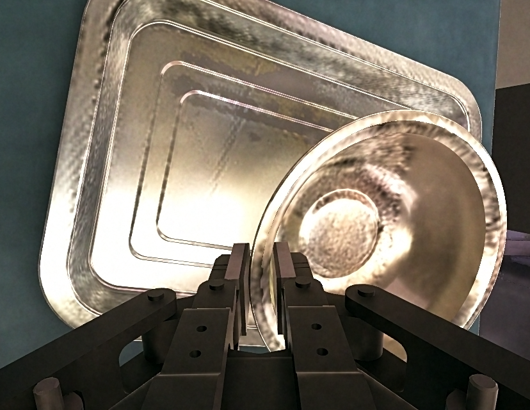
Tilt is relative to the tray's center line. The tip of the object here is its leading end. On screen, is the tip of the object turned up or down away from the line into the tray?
up

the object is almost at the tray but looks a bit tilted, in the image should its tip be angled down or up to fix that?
its tip should be angled down.

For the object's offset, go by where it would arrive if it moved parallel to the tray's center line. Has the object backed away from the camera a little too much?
Yes

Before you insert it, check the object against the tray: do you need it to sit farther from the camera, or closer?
Closer

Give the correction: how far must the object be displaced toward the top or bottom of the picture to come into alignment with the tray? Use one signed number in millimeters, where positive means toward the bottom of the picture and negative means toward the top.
-16.7 mm

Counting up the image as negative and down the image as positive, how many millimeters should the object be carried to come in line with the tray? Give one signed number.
-16.7 mm
